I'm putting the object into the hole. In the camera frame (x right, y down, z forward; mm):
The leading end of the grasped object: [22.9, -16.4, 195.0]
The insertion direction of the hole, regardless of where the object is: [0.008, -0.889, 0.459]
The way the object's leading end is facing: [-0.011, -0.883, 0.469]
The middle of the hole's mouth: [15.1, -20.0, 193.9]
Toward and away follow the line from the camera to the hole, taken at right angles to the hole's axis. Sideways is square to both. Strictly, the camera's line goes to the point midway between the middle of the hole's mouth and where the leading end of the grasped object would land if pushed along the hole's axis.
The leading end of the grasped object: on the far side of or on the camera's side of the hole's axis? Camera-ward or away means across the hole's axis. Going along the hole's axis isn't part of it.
Far side

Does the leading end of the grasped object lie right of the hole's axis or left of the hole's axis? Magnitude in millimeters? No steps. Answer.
7.4 mm right

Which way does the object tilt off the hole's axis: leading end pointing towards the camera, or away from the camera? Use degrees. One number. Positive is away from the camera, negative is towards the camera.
1

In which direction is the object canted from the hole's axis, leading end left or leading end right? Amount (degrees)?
1° left
